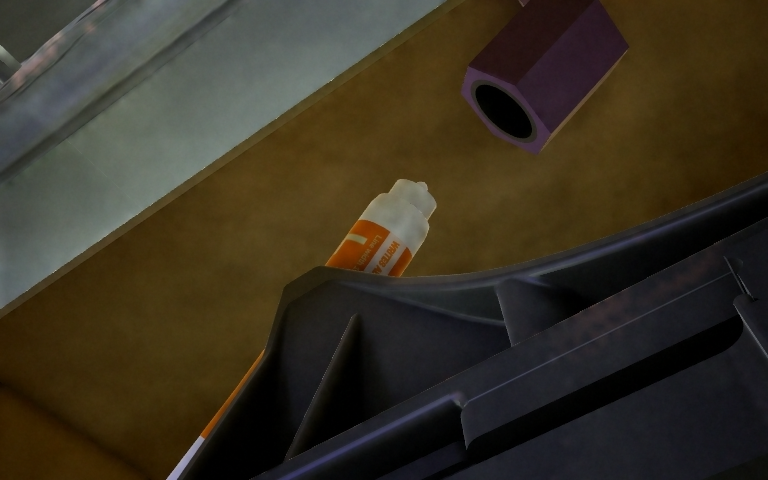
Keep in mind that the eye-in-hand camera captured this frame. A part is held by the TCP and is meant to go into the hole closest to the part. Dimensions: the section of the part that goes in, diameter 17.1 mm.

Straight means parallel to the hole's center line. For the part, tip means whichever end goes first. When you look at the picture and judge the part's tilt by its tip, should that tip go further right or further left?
The tip should go further right.
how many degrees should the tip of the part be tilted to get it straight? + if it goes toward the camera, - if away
+9°
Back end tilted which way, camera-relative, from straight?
Toward the camera.
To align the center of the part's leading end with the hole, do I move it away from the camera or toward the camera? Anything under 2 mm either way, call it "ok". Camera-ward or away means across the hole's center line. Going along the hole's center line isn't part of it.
Away
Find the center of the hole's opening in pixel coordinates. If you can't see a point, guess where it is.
(503, 112)
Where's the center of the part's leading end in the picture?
(424, 183)
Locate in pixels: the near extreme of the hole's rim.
(514, 100)
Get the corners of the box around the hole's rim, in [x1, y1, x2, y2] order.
[475, 84, 531, 138]
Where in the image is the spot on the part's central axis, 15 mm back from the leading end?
(394, 226)
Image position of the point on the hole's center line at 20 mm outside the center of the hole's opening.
(458, 160)
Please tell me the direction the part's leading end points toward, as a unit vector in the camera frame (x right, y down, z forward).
[0.54, -0.77, 0.33]
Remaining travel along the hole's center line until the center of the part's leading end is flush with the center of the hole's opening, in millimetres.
35.1 mm
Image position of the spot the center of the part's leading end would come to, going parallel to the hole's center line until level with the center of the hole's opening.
(508, 93)
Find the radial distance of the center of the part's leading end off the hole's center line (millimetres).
11.2
